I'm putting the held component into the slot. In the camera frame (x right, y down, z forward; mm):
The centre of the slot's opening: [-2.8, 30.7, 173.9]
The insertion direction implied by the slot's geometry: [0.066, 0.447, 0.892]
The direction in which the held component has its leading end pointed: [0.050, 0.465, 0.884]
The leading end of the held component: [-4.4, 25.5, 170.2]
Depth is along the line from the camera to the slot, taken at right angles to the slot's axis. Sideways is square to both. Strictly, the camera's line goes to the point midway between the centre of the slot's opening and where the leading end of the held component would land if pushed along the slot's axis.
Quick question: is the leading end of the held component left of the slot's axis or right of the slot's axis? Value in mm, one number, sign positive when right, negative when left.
-0.4
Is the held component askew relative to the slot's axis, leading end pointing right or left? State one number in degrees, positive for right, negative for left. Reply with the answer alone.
-1
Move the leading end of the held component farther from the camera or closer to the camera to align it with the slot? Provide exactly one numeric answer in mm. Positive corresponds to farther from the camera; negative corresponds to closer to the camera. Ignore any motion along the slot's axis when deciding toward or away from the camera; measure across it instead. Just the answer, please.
-3.2
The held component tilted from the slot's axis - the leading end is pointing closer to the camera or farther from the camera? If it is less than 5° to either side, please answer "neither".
neither
